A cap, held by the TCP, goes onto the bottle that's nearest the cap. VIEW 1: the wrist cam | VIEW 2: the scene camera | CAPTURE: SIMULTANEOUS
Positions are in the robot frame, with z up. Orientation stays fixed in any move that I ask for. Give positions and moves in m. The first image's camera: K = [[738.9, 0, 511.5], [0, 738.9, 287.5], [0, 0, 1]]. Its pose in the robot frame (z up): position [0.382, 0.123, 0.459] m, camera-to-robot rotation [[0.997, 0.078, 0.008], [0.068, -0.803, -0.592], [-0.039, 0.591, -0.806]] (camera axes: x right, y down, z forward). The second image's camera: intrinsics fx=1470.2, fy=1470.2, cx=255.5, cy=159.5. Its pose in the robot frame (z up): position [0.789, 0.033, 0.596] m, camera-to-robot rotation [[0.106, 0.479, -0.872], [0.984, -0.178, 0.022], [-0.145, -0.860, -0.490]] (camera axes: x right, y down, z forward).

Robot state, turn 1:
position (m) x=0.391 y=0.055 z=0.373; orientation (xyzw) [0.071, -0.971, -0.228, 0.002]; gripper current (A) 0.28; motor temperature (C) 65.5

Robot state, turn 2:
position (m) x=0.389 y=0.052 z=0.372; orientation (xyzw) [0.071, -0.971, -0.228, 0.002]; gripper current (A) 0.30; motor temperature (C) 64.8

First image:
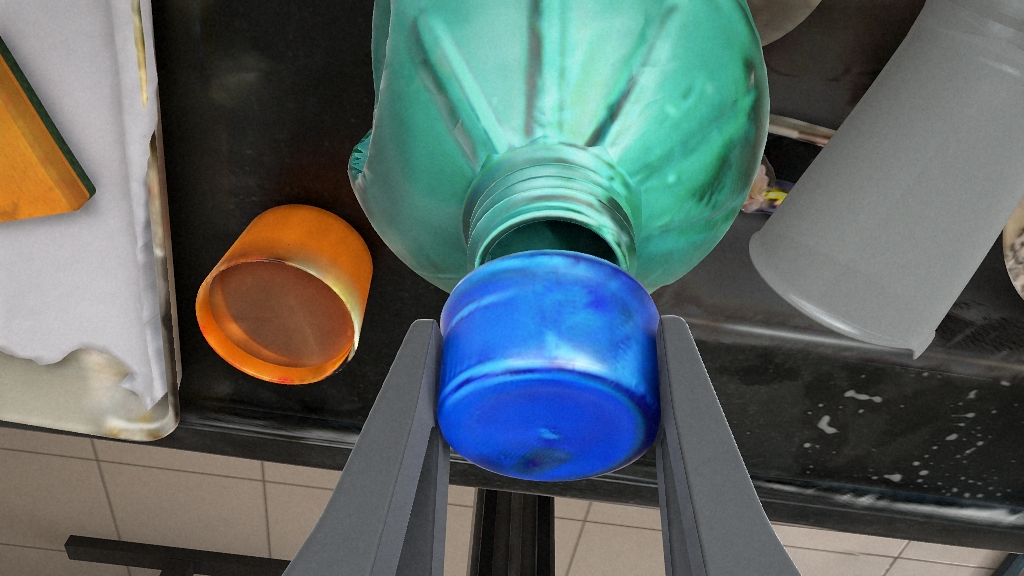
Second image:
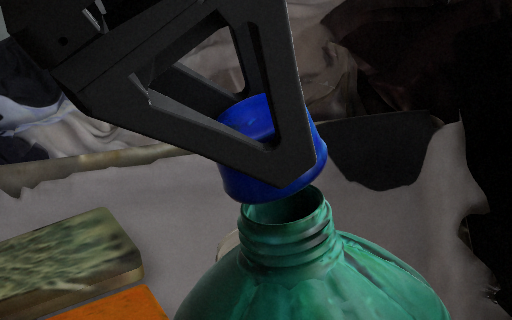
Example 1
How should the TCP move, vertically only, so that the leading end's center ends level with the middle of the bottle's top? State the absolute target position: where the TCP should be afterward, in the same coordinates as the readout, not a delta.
x=0.389 y=0.052 z=0.360
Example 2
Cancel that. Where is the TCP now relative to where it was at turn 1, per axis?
x=-0.002 y=-0.003 z=-0.001
